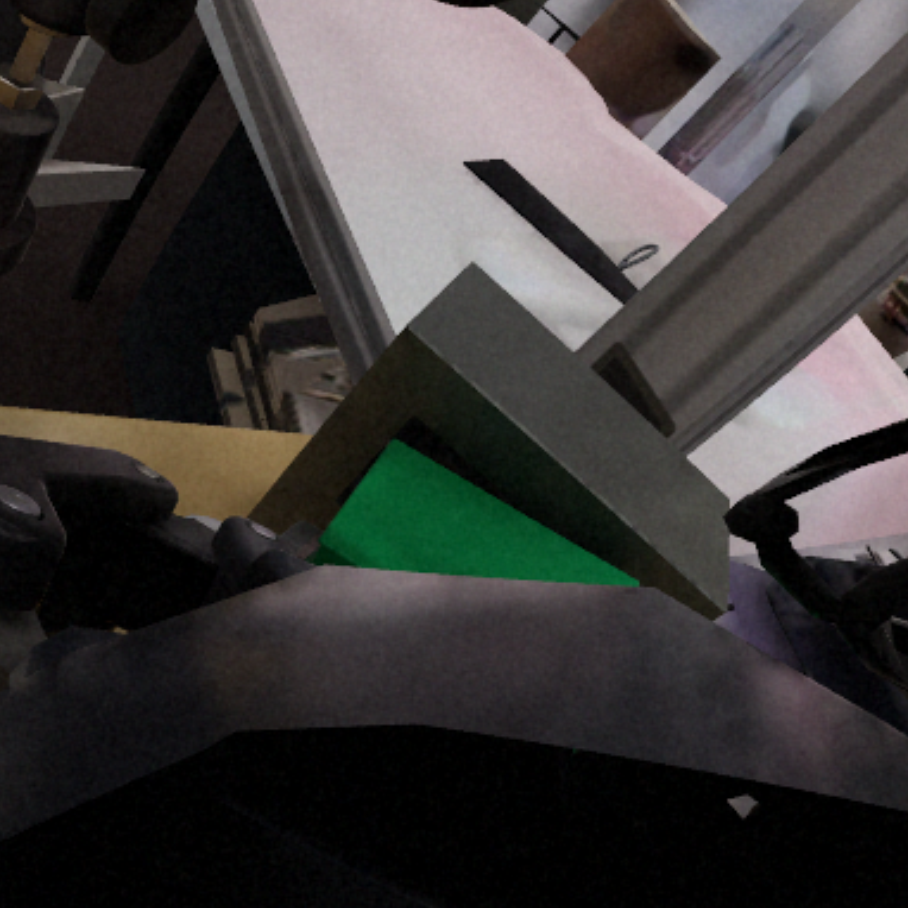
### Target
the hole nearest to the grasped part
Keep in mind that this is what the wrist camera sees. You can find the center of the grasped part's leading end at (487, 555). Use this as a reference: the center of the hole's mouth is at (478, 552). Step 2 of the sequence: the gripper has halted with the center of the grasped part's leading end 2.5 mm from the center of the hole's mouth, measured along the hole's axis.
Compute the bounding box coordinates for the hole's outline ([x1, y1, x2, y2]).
[333, 414, 628, 668]

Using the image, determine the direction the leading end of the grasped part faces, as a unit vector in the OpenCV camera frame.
[0.29, -0.49, 0.82]

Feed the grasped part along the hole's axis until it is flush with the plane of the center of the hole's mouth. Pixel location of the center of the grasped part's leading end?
(490, 549)

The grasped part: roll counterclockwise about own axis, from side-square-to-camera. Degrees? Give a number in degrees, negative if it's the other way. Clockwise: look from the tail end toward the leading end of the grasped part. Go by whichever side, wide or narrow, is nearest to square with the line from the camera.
-8

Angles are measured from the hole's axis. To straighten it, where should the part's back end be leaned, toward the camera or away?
It should be leaned toward the camera.

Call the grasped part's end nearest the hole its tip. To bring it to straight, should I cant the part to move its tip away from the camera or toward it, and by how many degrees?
Tip away from the camera, 4°

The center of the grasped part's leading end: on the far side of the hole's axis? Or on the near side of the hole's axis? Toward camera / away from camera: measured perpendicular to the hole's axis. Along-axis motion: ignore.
Near side

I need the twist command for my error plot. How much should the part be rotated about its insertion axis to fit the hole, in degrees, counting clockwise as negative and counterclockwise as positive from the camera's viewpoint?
-12°

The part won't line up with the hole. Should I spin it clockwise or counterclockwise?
Spin it 12° clockwise.
